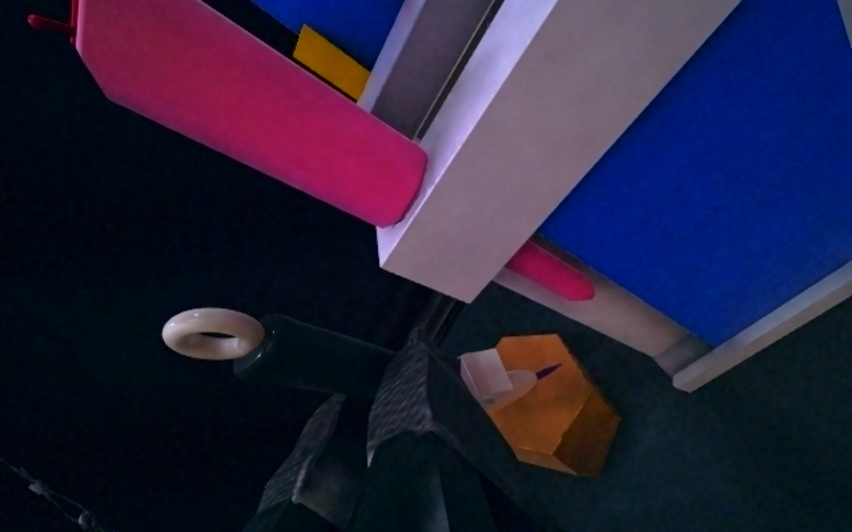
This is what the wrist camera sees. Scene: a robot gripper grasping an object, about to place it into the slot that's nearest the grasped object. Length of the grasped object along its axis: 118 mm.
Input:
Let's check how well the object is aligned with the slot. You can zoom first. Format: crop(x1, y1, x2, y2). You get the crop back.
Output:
crop(250, 30, 650, 430)
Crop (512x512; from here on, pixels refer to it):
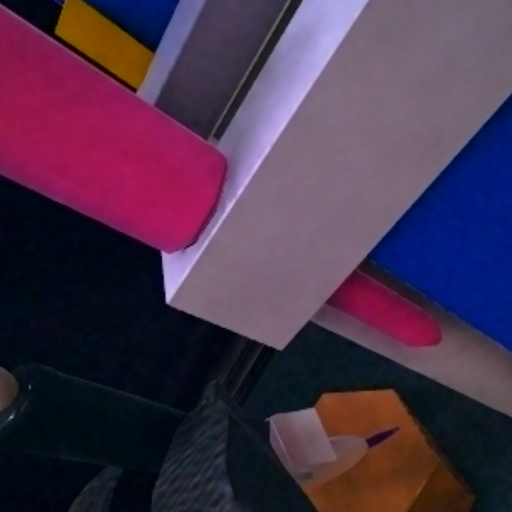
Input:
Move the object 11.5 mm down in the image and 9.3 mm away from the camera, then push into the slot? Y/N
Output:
No. That move goes the wrong way. Tilt the object's back end 9 degrees up in the image and 15 degrees away from the camera, pivoting on its leading end. Move the object 11.5 mm up in the image and 9.3 mm away from the camera. Then guide it straight in.
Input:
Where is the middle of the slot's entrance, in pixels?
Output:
[348, 453]
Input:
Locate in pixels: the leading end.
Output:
[328, 479]
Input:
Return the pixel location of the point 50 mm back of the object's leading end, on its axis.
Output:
[245, 459]
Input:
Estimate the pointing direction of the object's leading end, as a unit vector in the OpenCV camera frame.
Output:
[0.58, 0.43, 0.69]
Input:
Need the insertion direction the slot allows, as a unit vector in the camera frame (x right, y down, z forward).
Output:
[0.62, 0.63, 0.46]
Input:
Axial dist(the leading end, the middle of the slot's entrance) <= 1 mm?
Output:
no
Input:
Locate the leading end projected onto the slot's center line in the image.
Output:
[330, 436]
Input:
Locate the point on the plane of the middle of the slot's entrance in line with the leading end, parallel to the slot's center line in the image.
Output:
[347, 495]
